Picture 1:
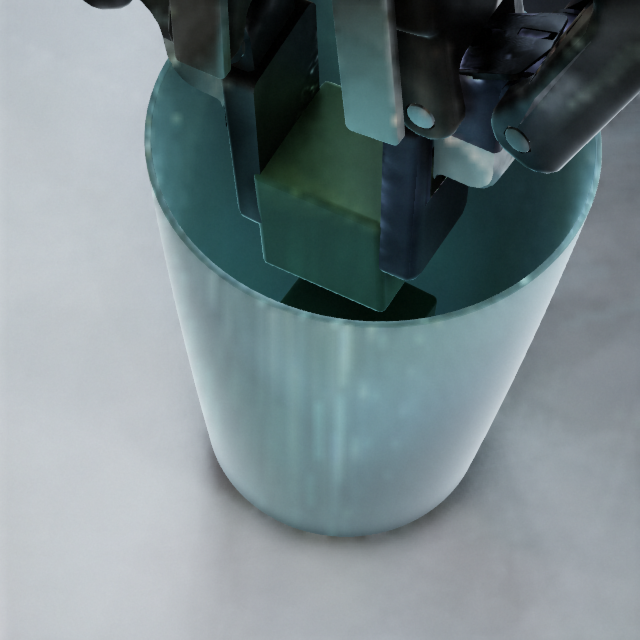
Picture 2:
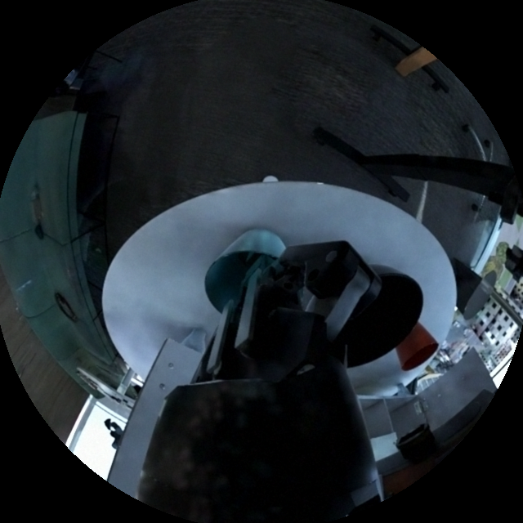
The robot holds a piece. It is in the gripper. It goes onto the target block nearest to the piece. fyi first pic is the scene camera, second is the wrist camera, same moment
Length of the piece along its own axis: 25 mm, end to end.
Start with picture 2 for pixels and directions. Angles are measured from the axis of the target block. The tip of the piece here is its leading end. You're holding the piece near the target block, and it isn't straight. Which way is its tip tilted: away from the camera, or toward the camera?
away

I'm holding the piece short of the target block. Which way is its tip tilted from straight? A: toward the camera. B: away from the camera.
B

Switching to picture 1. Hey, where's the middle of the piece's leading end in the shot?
[356, 240]

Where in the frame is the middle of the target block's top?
[349, 312]

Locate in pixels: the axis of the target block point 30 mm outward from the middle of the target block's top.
[359, 211]

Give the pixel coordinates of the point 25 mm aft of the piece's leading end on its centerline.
[351, 151]

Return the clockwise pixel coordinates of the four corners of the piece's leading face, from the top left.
[331, 169], [450, 218], [383, 316], [261, 263]

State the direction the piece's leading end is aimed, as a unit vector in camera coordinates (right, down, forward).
[0.05, 0.59, 0.81]

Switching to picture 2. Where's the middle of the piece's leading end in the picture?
[264, 270]

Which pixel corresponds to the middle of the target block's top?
[262, 261]

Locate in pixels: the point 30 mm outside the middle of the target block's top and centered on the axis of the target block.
[260, 276]

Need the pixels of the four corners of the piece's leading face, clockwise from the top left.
[262, 253], [282, 269], [266, 286], [246, 272]

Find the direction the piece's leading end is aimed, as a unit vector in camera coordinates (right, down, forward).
[0.06, -0.37, 0.93]

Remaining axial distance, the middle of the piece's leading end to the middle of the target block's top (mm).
17.4 mm

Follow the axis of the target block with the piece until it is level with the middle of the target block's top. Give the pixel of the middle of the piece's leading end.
[265, 262]

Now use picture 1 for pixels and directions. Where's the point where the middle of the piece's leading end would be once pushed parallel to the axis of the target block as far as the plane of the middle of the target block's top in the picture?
[350, 297]
